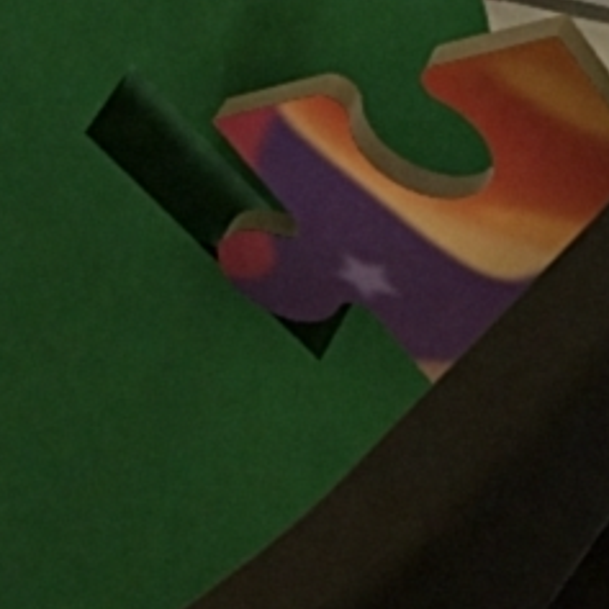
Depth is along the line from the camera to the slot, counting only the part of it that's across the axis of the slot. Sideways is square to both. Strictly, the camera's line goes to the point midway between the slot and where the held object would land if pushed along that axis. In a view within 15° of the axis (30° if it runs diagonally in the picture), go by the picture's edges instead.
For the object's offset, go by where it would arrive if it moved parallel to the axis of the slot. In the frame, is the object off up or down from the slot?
down

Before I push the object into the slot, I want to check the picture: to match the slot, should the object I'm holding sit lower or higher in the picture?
higher

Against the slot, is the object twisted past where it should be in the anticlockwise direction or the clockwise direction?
clockwise

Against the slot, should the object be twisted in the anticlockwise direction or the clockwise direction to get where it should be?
anticlockwise

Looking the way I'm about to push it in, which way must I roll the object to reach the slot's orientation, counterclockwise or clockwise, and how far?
Counterclockwise, 11°.

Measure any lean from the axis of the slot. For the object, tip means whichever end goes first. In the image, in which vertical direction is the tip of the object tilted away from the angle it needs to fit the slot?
Down

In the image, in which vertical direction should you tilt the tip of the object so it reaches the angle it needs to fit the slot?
Up

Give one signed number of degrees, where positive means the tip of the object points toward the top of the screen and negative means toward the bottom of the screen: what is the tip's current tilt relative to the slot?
-19
